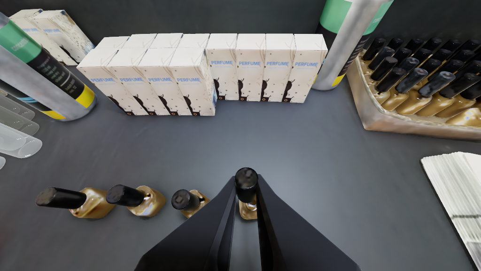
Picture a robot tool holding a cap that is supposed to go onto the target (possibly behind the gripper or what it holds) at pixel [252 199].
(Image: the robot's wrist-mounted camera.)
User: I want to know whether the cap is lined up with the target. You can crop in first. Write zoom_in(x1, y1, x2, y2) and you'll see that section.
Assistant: zoom_in(200, 160, 300, 260)
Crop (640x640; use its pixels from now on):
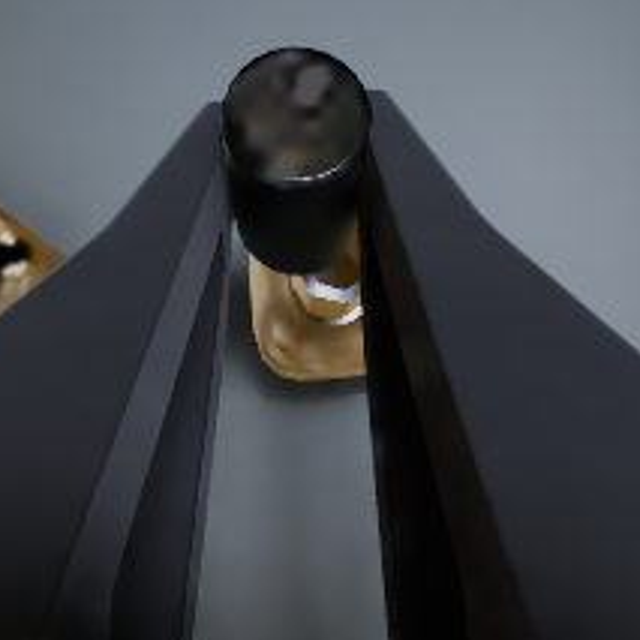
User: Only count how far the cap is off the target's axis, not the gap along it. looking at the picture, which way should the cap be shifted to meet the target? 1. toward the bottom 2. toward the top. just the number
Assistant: 1
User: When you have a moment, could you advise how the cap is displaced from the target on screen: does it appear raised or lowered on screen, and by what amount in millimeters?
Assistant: Raised, 4.0 mm
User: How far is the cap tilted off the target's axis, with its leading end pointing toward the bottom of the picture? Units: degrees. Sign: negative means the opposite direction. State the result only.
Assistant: +9
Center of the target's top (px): (337, 252)
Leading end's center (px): (297, 212)
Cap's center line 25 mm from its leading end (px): (296, 130)
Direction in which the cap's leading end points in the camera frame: [0.03, 0.64, 0.76]
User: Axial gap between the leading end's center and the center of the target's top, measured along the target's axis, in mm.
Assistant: Unclear from nearly end-on: about 1 to 16 mm. A side view would help.
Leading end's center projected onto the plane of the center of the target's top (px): (297, 220)
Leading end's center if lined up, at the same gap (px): (339, 246)
